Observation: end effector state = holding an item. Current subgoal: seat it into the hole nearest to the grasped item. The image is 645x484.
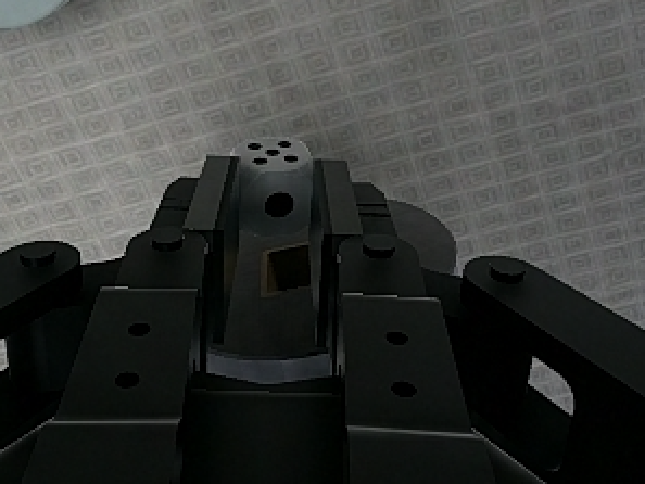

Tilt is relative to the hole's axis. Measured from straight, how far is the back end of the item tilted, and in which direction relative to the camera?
8°, toward the camera
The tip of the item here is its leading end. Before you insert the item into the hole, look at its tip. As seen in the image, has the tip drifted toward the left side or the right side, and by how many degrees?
The left side, 14 degrees
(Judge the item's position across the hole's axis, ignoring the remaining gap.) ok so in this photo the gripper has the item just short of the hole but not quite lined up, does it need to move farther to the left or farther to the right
farther to the right
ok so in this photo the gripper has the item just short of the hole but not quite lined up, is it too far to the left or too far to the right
too far to the left
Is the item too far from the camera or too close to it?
Too far from the camera, by 2.8 mm.
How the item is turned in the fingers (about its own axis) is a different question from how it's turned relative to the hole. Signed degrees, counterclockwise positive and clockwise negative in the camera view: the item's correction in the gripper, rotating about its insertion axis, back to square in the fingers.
-13°
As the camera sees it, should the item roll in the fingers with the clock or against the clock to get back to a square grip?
with the clock
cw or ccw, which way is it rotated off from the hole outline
ccw
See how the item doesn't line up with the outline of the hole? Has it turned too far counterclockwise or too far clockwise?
counterclockwise
